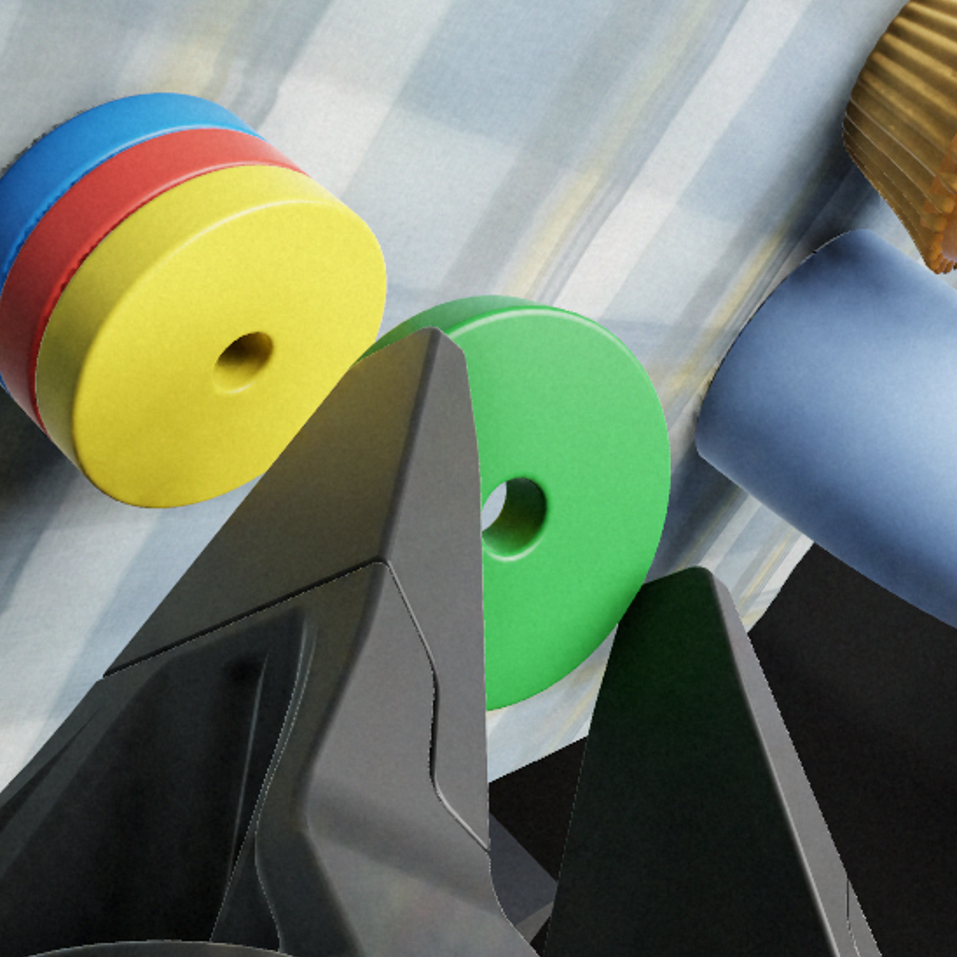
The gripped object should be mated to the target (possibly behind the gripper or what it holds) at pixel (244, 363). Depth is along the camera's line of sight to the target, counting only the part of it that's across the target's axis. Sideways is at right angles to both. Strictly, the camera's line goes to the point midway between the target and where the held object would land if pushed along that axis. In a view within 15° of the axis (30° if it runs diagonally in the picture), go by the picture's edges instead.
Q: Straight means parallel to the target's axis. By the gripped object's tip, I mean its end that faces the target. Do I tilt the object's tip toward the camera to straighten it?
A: Yes.

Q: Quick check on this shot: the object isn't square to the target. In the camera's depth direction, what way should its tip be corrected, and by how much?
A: Toward the camera, 28°

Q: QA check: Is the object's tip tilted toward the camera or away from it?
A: The tip is tilted 28° away from the camera.

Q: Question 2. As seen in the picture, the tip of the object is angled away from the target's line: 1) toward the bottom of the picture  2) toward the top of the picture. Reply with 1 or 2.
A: 1

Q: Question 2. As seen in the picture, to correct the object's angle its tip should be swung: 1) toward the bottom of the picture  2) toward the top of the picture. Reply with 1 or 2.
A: 2

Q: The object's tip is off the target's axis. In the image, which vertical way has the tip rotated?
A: Down

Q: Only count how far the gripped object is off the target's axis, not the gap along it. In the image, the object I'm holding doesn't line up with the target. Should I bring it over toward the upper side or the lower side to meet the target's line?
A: lower

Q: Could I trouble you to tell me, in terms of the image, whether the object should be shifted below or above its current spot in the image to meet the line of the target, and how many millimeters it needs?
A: Below, 6.3 mm

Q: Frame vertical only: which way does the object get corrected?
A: Toward the bottom
